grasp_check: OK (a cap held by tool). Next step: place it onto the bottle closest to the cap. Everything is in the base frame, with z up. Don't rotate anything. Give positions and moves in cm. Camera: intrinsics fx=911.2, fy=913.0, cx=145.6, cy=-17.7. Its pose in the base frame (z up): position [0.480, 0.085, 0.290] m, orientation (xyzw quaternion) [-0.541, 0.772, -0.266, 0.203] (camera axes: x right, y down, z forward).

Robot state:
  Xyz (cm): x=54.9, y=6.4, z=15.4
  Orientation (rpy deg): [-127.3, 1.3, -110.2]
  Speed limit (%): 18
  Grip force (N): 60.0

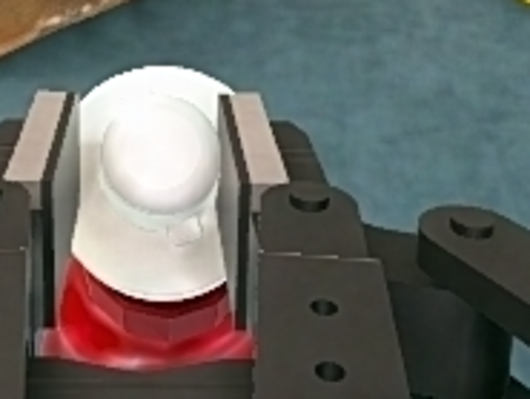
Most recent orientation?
[-127.3, 1.3, -110.2]

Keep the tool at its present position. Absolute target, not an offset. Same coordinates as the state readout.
x=54.9, y=6.4, z=15.4

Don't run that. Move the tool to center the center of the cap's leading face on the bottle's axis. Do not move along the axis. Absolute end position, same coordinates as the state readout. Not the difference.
x=54.5, y=6.5, z=15.4
